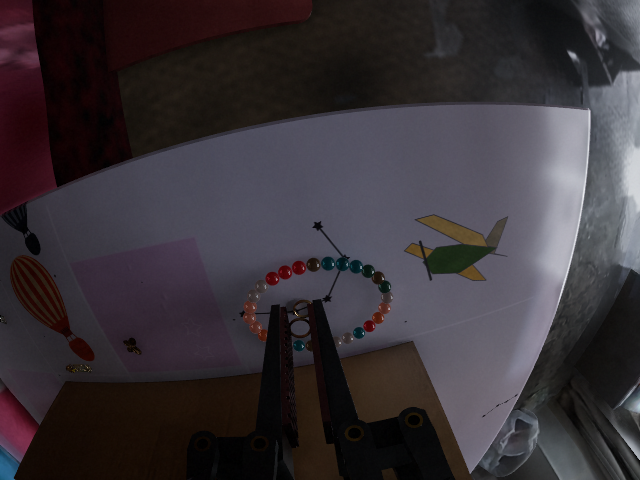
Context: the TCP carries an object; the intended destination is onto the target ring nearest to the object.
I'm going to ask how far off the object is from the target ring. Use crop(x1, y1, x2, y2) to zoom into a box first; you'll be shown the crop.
crop(240, 260, 340, 360)
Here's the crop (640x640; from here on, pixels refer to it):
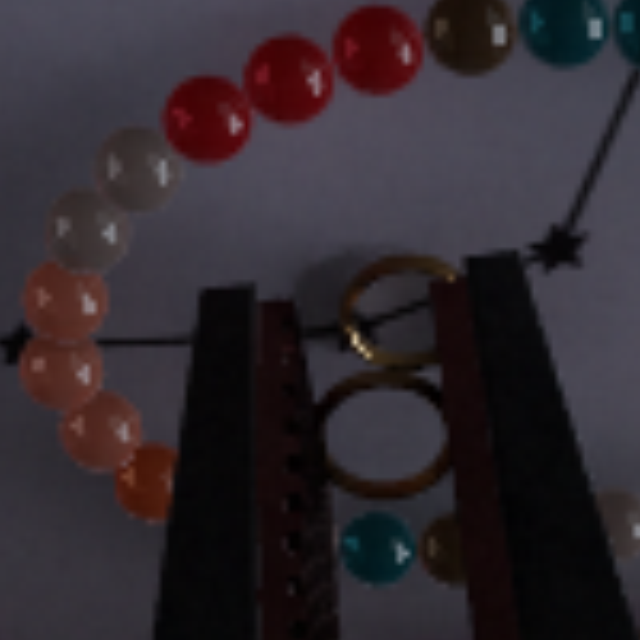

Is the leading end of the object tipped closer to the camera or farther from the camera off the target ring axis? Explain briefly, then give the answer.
If it were straight, the object would be seen about 39° from end-on
It's seen about 32° from end-on
Its tail end leans 39 - 32 = 7° closer to the camera, so its leading end points farther from the camera
Answer: farther

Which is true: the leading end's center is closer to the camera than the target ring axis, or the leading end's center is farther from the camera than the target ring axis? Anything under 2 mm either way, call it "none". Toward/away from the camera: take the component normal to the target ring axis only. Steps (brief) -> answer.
Leading end at (380, 430), target ring at (412, 323)
Gap along the axis ≈ 16.0 mm
Pushed straight on, it lands at (370, 320)
Its miss has a component of 7.2 px closer to the camera
Scale that way ≈ 8.81 px/mm
Offset = 7.2 / 8.81 = 0.8 mm
Answer: none
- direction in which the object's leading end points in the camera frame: [-0.09, -0.27, 0.96]
